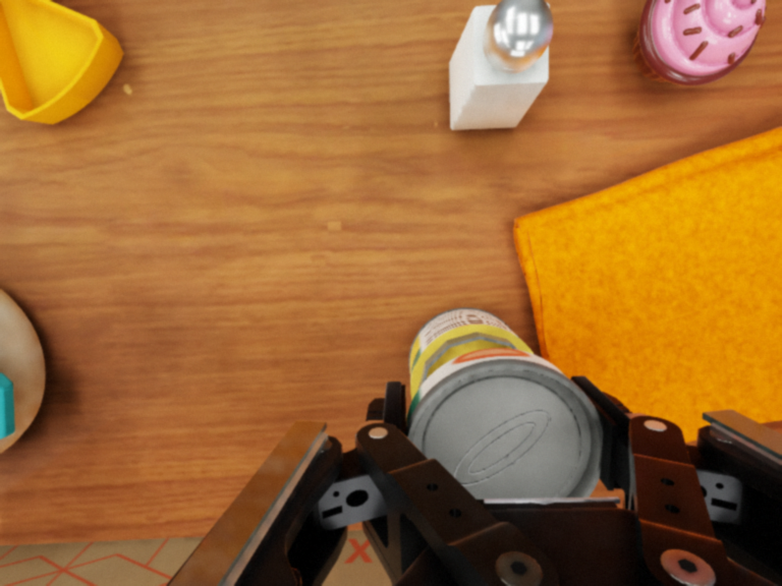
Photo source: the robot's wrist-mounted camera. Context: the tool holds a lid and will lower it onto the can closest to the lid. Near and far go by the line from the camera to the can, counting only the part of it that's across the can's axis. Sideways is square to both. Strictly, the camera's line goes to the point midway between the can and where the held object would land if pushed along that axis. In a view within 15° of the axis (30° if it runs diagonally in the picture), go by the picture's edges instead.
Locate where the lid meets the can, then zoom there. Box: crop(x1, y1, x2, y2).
crop(340, 270, 650, 580)
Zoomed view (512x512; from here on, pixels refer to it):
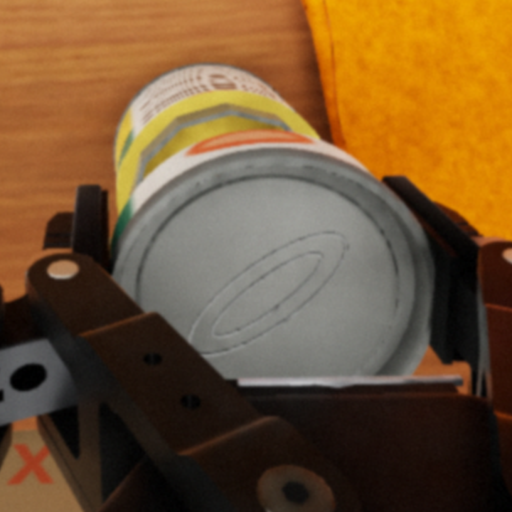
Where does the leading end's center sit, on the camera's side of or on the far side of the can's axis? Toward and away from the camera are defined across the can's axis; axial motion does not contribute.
camera's side
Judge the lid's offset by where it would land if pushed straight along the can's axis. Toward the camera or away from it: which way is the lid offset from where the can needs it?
Toward
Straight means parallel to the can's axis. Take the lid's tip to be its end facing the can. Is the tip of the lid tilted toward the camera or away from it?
toward
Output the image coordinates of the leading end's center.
[256, 269]
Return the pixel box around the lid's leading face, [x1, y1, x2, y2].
[107, 129, 405, 395]
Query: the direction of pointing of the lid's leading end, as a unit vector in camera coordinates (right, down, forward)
[0.03, -0.22, 0.97]
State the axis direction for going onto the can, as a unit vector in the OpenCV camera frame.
[0.03, -0.14, 0.99]
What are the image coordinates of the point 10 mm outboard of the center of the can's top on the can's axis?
[237, 223]
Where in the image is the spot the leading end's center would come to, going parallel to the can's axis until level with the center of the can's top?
[222, 193]
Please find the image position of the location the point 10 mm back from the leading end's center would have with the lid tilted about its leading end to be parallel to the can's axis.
[266, 292]
